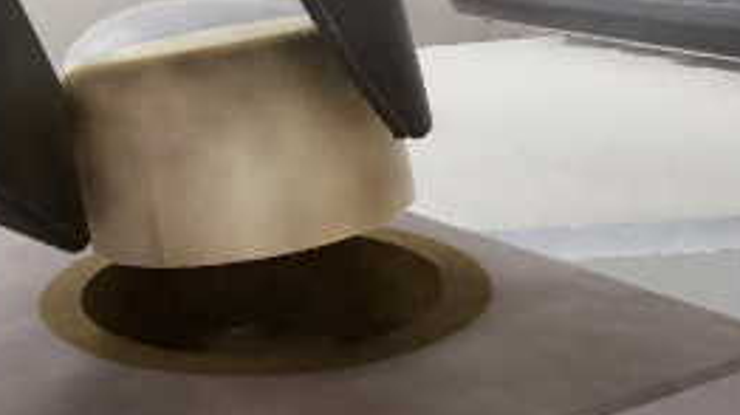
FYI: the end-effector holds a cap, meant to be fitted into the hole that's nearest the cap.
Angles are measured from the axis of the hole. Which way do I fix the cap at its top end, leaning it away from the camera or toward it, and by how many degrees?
Toward the camera, 3°
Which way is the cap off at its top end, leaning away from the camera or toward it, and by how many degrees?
Away from the camera, 3°
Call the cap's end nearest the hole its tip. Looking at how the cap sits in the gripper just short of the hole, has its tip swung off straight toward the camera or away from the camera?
Its tip has swung 3° toward the camera.
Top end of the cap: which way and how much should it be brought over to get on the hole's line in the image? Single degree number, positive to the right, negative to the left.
6°
